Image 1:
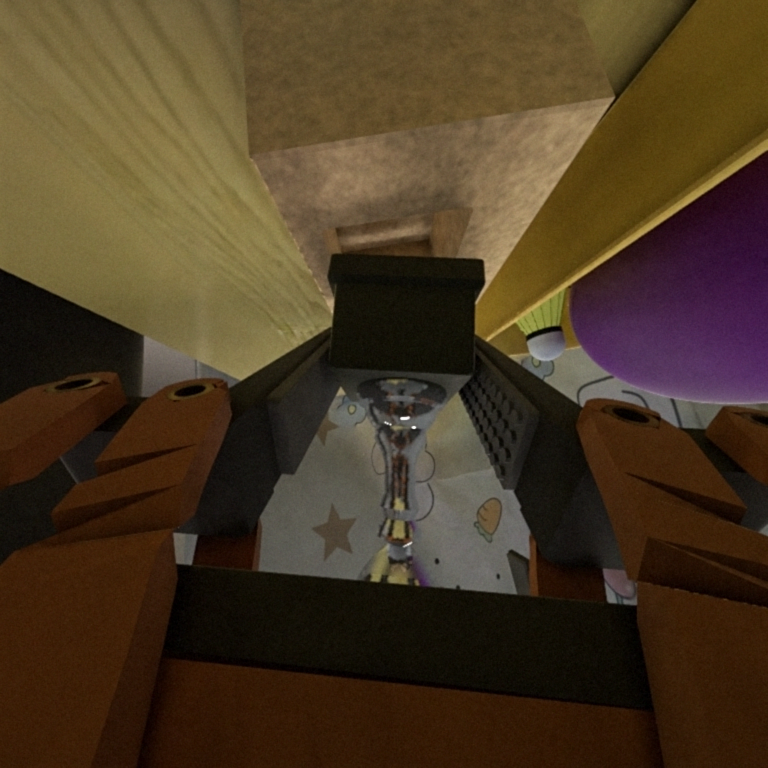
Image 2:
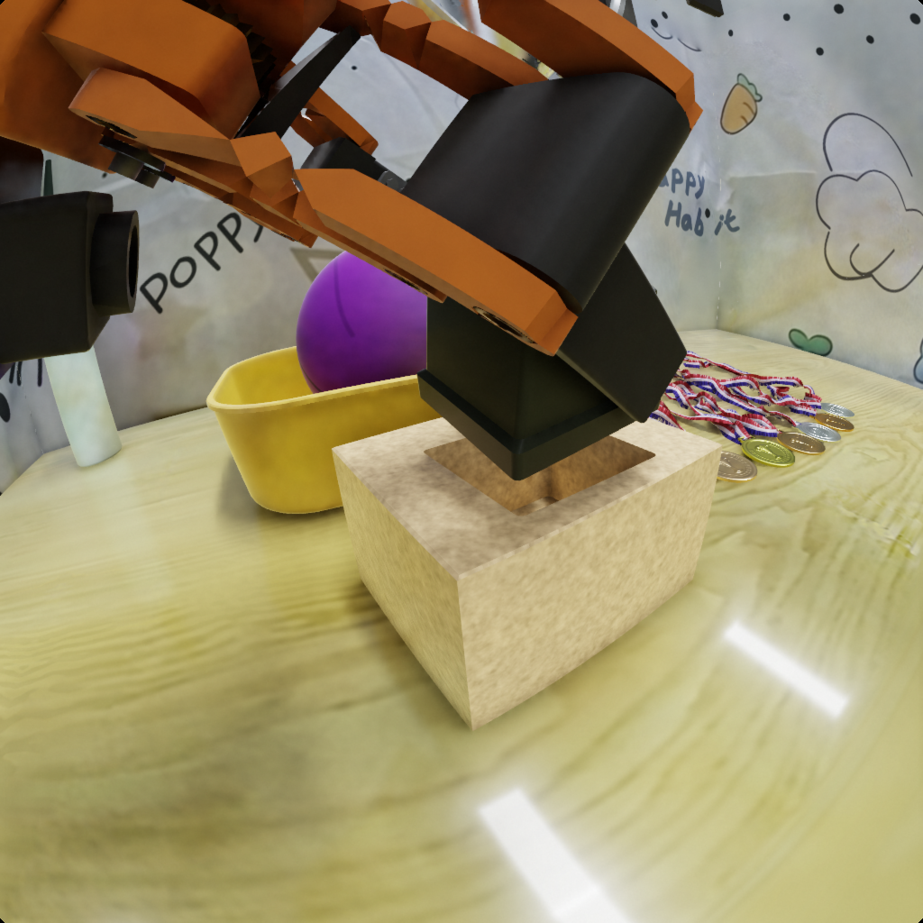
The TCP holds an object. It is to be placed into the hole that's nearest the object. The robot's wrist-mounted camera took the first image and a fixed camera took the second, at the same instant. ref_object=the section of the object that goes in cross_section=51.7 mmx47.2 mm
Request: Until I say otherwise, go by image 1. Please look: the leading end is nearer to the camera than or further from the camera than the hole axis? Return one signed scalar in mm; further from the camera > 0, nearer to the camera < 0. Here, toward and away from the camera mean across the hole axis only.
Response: 0

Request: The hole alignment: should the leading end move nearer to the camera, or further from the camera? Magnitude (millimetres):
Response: 0 mm

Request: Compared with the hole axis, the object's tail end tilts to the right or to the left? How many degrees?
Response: 10.8° left

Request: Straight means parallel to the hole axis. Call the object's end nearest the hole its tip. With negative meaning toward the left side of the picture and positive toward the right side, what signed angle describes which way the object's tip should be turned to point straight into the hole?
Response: -10.8°

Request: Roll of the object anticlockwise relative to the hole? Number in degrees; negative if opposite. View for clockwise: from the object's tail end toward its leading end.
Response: -1.2

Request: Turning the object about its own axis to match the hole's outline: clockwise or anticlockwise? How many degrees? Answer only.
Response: 1.2° anticlockwise

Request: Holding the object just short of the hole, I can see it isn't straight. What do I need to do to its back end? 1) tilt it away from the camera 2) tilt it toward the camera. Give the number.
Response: 1
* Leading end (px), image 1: (402,307)
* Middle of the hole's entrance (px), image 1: (396,271)
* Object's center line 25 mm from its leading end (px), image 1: (399,365)
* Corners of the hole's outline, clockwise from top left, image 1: (320,230), (474,206), (441,296), (349,310)
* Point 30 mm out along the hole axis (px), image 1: (408,340)
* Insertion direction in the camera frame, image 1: [-0.15, -0.97, 0.18]
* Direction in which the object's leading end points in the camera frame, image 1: [0.07, -0.95, 0.31]
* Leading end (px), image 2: (538,399)
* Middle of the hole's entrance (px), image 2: (539,452)
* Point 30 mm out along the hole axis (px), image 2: (538,351)
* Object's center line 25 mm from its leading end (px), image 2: (540,315)
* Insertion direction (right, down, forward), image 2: [0.07, 0.90, 0.42]
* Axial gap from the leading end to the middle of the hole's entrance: 16 mm
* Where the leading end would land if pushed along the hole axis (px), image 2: (539,452)
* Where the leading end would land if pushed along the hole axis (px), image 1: (396,271)
